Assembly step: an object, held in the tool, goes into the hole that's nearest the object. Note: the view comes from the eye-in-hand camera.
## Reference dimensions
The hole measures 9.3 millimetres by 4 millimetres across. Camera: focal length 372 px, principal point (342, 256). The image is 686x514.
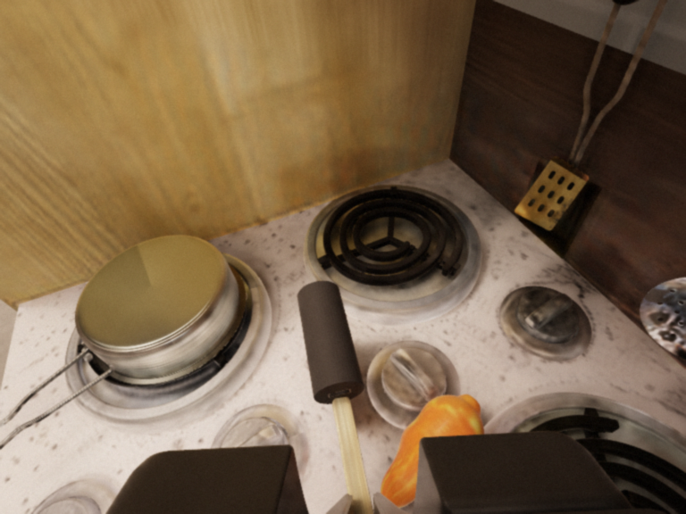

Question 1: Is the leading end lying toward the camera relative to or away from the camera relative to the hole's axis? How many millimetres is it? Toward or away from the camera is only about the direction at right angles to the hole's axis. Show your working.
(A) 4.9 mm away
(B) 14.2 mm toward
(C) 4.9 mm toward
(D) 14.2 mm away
Leading end at (340, 398), hole at (339, 393)
Gap along the axis ≈ 0.7 mm
Pushed straight in, it lands at (340, 397)
Its miss has a component of 4.2 px away from the camera
Scale that way ≈ 0.85 px/mm
Offset = 4.2 / 0.85 = 4.9 mm
=> A
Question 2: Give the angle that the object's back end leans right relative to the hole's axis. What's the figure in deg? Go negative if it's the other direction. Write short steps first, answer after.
Leading end at (340, 398)
30 mm back along its center line: (354, 472)
If it were straight, that would be at (356, 472)
The difference has a component of 1.2 px left
At about 2.51 px/mm, that's 1.2 / 2.51 = 0.5 mm
Its back end leans asin(0.5 / 30) = 1° that way, so its leading end points right
=> -1
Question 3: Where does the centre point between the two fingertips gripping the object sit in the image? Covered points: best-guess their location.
(362, 503)
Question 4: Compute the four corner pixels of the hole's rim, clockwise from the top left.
(328, 394), (349, 389), (349, 392), (329, 397)
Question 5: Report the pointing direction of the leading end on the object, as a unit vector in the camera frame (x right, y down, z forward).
[-0.20, -0.74, 0.65]
